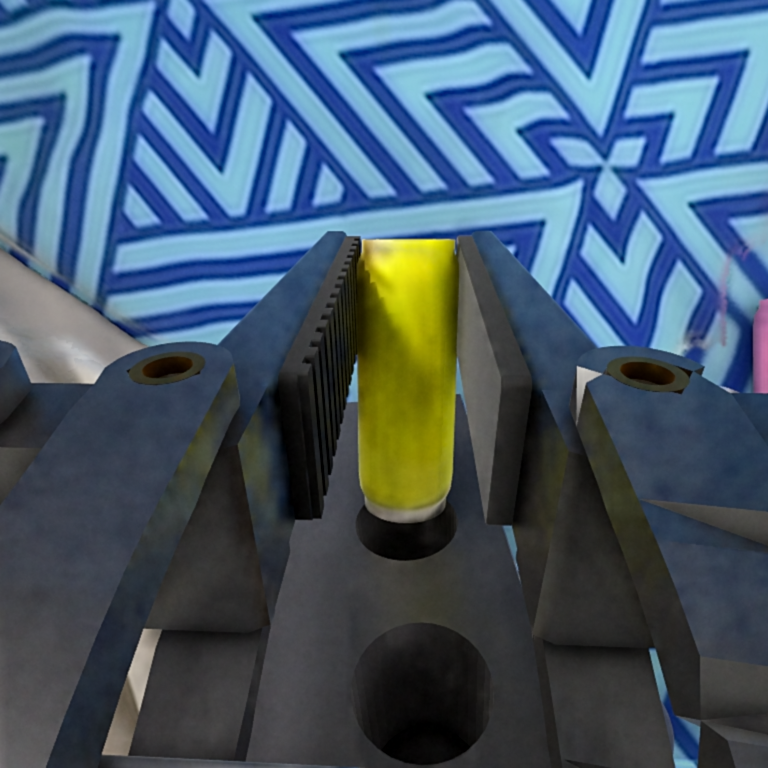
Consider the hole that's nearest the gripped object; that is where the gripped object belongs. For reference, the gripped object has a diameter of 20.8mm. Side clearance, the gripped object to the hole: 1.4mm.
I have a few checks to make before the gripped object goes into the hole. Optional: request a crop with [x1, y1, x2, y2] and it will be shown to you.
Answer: [140, 130, 600, 590]
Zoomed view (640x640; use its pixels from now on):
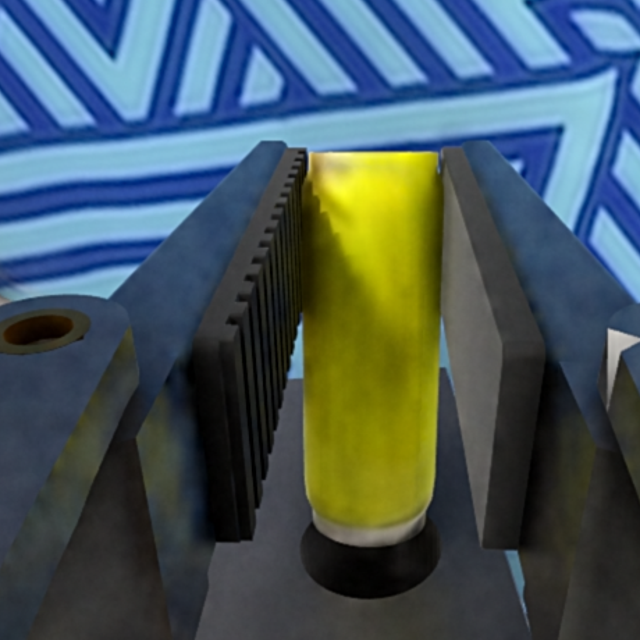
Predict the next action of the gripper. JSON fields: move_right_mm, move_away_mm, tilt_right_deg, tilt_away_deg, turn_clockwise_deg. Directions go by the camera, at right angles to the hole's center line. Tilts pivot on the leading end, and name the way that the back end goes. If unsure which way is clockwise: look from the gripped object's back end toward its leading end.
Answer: {"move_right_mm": 0.0, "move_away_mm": -0.3, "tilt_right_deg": -4, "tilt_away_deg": -13, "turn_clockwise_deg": 0}
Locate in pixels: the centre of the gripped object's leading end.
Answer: [368, 516]
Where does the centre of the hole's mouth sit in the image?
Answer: [370, 543]
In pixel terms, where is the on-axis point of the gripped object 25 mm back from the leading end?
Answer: [370, 370]
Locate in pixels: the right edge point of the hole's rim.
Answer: [441, 539]
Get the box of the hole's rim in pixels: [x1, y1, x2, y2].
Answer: [299, 497, 441, 599]
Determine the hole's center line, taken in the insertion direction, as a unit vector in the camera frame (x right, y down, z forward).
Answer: [0.07, 0.88, 0.48]
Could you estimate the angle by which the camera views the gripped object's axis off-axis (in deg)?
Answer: 61
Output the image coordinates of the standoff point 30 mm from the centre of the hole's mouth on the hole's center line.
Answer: [359, 390]
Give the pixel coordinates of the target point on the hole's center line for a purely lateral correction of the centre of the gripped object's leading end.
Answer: [368, 517]
